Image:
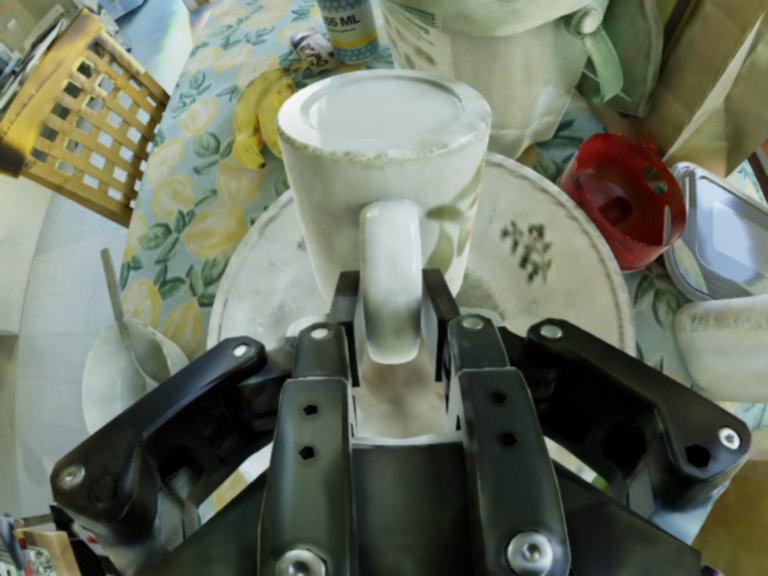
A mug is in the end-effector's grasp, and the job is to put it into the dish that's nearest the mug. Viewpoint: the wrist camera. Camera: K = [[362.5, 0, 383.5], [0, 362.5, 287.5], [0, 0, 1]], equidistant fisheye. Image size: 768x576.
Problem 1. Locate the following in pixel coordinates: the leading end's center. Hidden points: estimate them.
[389, 265]
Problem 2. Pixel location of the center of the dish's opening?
[417, 336]
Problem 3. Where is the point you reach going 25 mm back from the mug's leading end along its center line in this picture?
[388, 233]
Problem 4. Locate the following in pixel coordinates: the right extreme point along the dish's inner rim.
[631, 324]
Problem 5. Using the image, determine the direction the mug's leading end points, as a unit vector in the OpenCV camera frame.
[0.04, 0.60, 0.80]
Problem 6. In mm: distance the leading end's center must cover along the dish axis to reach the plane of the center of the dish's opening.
Hard to tell when looking along the axis: probably 36 to 61 mm. A look from the side would help.
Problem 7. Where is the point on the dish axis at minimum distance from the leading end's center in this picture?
[411, 320]
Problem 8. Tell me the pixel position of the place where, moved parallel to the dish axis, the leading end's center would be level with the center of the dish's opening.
[399, 292]
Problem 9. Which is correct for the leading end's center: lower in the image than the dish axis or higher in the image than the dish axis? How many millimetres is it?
higher, 32 mm
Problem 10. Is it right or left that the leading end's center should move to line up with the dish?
right
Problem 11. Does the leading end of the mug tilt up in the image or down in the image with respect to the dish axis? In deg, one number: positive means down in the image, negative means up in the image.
20
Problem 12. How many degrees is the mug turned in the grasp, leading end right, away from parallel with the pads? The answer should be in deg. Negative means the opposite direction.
-1
